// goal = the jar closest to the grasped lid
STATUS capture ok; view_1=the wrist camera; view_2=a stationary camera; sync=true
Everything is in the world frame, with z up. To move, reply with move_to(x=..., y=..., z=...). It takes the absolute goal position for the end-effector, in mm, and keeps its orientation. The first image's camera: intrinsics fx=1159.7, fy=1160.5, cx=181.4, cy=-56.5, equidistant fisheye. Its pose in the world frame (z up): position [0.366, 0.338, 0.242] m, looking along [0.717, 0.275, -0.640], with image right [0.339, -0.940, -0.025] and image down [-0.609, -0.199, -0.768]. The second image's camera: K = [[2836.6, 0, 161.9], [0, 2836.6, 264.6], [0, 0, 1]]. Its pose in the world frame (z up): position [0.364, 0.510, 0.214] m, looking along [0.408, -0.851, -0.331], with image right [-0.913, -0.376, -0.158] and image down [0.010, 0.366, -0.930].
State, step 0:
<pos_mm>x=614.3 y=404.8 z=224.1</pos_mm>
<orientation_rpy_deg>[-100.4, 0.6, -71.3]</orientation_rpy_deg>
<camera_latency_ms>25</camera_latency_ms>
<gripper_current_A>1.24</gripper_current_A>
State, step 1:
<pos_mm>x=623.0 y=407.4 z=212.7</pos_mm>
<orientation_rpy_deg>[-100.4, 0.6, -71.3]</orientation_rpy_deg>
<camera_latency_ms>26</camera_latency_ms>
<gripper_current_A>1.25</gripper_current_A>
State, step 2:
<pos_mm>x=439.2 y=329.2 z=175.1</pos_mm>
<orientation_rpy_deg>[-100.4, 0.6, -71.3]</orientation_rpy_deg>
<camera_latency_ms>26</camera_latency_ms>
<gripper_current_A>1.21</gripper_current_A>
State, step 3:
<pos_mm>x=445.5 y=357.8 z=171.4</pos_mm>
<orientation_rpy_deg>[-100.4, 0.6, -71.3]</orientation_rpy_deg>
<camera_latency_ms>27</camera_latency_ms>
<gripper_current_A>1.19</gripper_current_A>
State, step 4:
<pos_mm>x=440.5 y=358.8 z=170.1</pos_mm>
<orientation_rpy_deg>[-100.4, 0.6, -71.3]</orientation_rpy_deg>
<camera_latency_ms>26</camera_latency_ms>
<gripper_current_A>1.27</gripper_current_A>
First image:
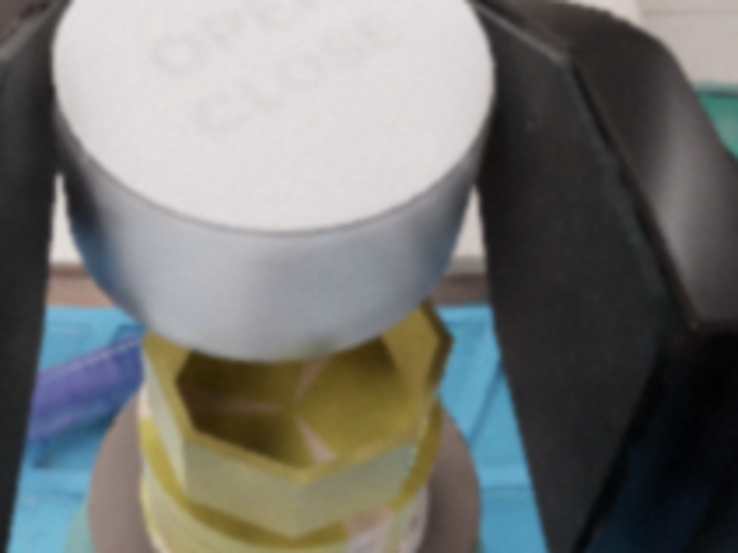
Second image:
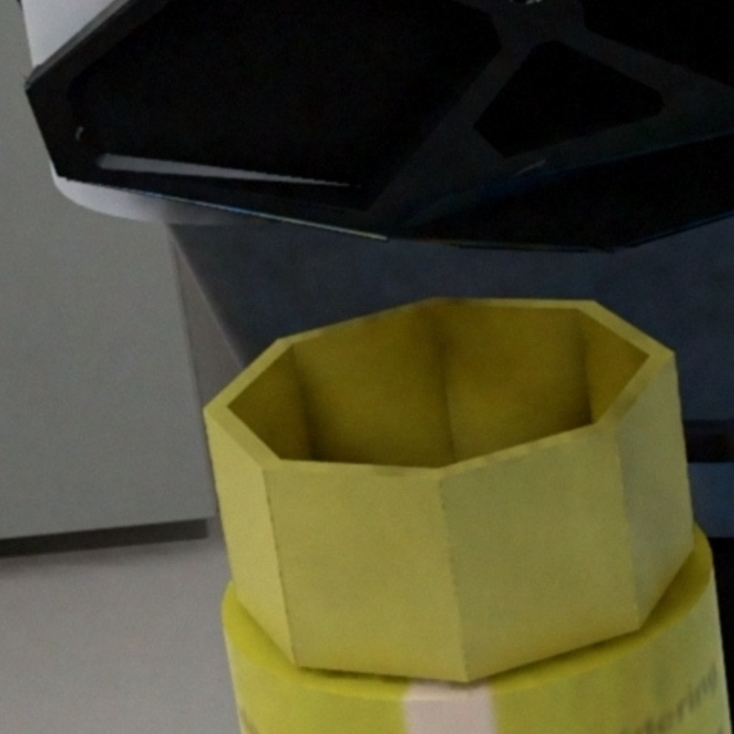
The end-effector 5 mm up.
move_to(x=440.5, y=358.8, z=175.1)
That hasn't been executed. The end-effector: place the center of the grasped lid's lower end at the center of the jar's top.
move_to(x=437.6, y=353.9, z=151.1)
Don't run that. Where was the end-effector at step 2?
x=439.2 y=329.2 z=175.1
